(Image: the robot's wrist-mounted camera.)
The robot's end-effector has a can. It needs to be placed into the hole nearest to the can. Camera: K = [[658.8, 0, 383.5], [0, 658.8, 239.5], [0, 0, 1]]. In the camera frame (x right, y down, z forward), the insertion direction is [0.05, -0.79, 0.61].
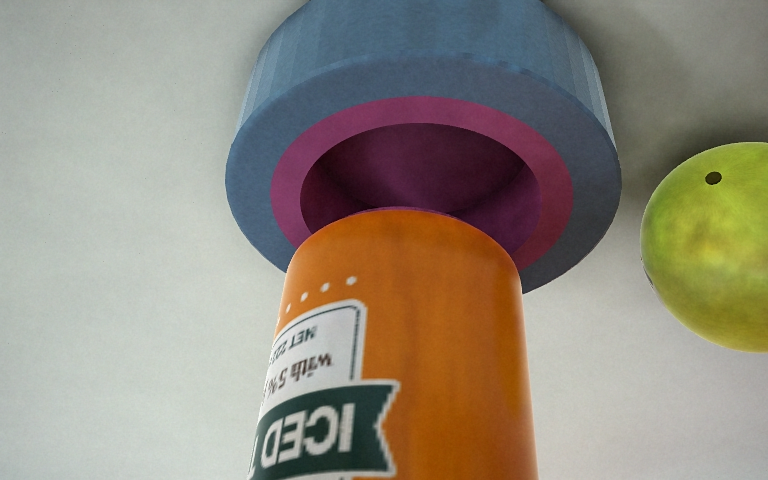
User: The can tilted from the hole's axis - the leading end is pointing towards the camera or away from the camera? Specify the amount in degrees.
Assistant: away, 2.3°
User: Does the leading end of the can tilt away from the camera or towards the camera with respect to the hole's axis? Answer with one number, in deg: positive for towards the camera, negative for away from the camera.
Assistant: -2.3
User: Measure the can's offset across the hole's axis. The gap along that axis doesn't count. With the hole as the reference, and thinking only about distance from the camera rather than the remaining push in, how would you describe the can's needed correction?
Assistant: Closer to the camera
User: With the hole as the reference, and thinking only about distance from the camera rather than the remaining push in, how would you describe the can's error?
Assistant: Further from the camera than the target
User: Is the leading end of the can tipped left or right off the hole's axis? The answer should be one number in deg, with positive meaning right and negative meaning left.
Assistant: 0.5
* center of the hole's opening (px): (419, 212)
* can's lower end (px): (403, 270)
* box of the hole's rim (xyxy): [299, 123, 541, 279]
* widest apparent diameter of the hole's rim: 242 px
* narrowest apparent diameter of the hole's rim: 156 px
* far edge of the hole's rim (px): (416, 279)
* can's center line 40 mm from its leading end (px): (395, 421)
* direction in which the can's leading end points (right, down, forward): [0.06, -0.77, 0.64]
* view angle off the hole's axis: 50.1°
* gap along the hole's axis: 12 mm
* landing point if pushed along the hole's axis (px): (405, 231)
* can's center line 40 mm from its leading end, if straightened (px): (397, 424)
